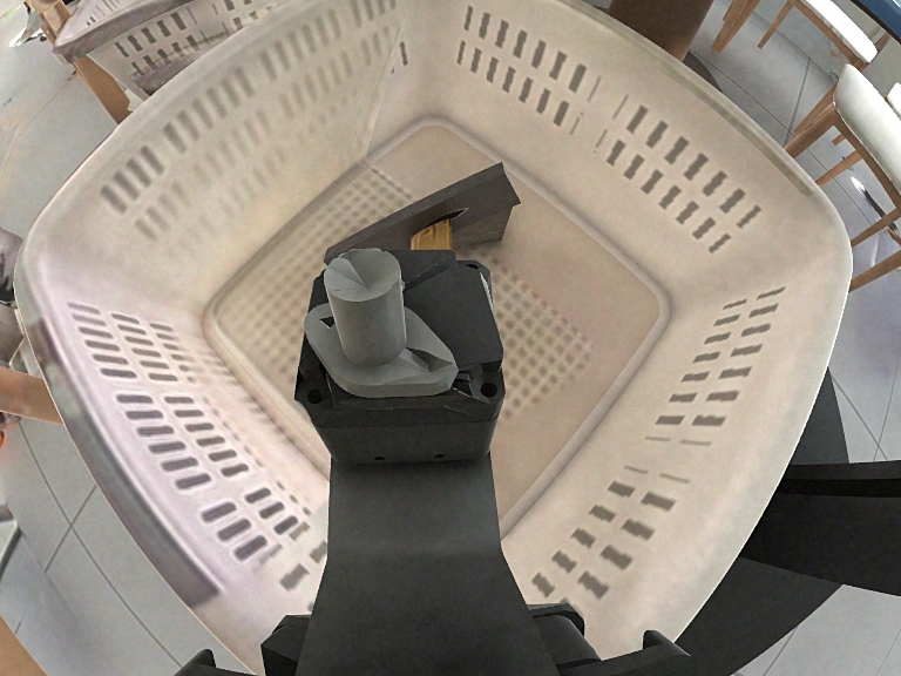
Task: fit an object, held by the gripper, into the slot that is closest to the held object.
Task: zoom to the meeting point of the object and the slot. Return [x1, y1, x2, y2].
[380, 160, 510, 290]
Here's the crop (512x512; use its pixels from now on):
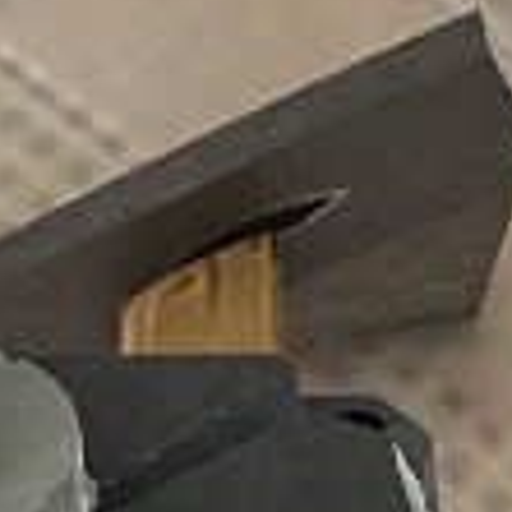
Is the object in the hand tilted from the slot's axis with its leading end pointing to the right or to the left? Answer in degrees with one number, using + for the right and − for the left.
-0.5
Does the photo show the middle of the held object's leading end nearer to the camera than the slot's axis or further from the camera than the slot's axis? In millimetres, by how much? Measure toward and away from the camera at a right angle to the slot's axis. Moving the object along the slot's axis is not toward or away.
Further, 5.7 mm
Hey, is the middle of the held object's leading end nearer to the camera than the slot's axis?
No
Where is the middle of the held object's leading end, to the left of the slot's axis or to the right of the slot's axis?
Left
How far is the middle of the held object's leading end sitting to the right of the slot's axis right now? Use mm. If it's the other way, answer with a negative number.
-9.5
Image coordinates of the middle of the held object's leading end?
(198,267)
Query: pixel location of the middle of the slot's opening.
(250,233)
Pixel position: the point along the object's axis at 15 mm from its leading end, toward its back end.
(197,316)
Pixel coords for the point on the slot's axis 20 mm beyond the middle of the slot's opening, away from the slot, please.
(251,301)
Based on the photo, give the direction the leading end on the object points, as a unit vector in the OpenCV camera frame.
[-0.03, -0.77, 0.64]
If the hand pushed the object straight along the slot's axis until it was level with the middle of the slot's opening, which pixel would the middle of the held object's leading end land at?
(198,258)
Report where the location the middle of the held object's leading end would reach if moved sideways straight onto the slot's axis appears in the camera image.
(250,242)
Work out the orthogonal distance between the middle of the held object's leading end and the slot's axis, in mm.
11.1 mm
